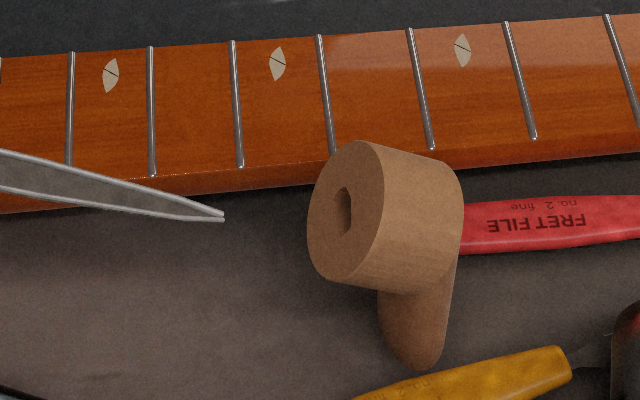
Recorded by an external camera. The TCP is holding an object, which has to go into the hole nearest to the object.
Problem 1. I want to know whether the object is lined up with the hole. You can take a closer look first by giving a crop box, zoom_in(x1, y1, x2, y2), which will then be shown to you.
zoom_in(70, 40, 430, 400)
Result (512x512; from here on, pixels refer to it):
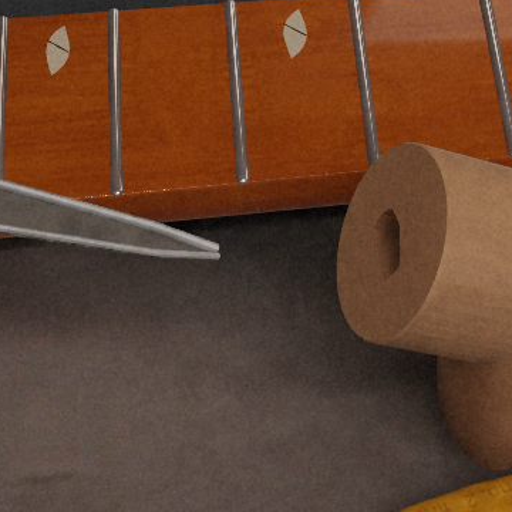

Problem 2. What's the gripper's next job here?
Tilt the object's back end 4° to the far side, pivoting on its leading end. Move the object 7.6 mm toward the top of the picture and 4.0 mm to the far side. Then slide it straight in.

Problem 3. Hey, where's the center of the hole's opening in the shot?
[389, 241]

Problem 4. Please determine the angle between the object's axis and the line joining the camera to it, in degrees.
61

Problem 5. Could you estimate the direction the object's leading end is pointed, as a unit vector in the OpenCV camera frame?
[0.81, 0.20, 0.56]

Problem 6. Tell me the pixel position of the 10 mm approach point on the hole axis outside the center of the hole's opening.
[338, 229]

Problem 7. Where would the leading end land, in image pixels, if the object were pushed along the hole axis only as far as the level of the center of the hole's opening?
[391, 289]
